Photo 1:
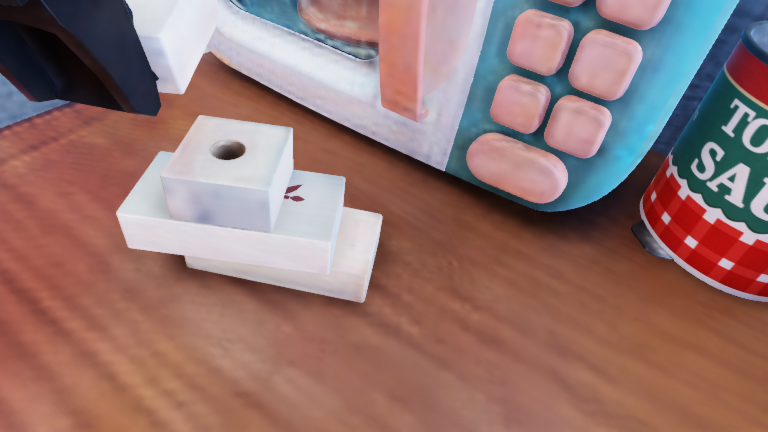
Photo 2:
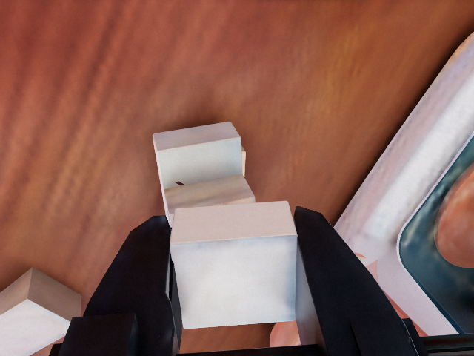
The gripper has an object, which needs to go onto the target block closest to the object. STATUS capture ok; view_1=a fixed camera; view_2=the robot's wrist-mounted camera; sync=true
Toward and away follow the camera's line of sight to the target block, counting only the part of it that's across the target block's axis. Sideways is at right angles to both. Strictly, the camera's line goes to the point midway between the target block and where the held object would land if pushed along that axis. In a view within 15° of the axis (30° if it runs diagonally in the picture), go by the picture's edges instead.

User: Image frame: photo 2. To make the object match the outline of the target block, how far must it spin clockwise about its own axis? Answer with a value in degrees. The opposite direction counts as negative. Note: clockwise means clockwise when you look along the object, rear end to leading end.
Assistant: -1

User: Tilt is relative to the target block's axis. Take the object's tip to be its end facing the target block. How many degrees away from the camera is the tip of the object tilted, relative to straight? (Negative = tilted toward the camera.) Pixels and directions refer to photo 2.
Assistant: 6°

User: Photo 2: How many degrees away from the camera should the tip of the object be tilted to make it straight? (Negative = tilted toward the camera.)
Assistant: -6°

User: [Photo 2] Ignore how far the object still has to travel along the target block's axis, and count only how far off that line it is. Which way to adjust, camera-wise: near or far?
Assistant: Far.

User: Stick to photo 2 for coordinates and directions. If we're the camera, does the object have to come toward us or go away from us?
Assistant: away from us

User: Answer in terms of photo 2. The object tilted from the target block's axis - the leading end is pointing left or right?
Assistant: Right
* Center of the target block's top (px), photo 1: (231, 149)
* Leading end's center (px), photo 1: (144, 47)
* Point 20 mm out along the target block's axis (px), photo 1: (224, 84)
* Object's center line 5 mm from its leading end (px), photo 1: (137, 29)
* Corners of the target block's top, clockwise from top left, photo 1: (198, 113), (293, 127), (270, 190), (158, 175)
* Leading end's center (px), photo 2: (234, 246)
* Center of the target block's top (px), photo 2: (216, 236)
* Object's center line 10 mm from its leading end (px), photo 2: (235, 270)
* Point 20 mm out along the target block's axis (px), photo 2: (230, 276)
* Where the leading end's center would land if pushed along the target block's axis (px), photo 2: (213, 194)
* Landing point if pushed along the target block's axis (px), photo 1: (165, 139)

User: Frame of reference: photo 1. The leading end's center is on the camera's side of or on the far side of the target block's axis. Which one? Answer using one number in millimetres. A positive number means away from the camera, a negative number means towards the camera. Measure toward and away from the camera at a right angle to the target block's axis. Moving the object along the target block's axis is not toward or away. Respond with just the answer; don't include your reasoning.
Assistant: 8

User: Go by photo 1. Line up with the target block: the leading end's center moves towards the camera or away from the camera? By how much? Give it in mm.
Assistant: 8 mm towards
